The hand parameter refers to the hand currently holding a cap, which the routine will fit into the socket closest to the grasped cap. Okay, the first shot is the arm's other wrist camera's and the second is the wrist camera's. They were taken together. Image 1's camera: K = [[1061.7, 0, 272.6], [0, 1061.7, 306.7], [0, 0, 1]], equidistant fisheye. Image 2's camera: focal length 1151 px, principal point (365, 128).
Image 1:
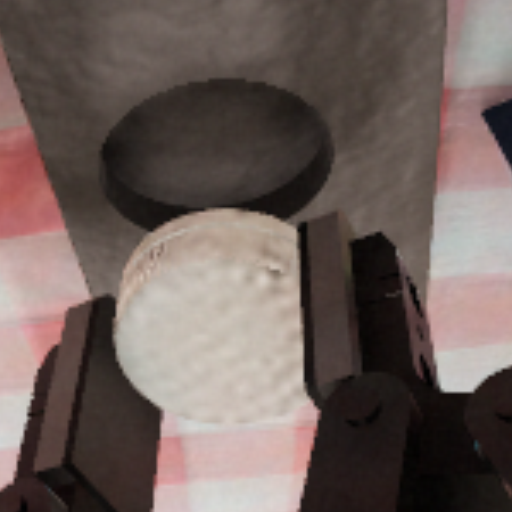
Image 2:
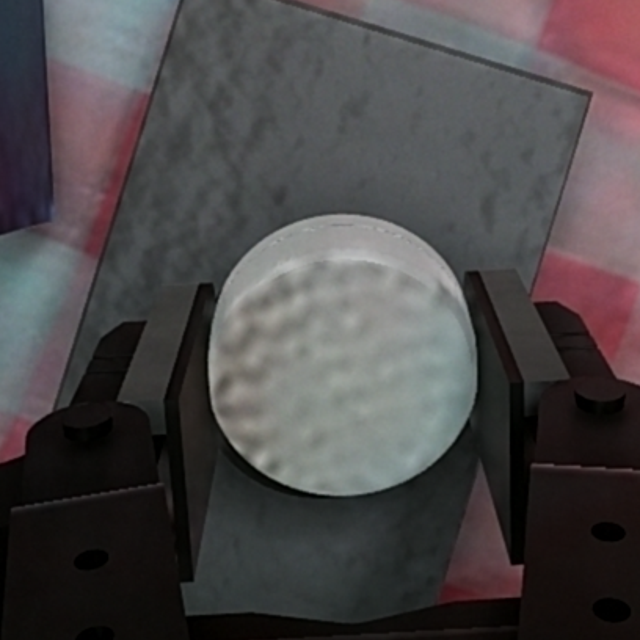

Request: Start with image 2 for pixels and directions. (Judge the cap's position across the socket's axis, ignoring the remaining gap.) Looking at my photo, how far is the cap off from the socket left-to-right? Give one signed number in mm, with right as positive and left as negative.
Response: +3.6 mm
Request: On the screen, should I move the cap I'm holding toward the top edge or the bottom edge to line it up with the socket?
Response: bottom
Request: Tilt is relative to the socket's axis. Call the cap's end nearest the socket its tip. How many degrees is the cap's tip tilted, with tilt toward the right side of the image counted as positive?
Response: -2°
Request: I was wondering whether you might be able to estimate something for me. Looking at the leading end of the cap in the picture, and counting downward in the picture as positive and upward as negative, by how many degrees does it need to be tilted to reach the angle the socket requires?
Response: +16°
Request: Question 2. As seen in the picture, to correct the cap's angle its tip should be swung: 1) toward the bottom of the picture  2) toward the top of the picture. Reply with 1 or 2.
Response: 1
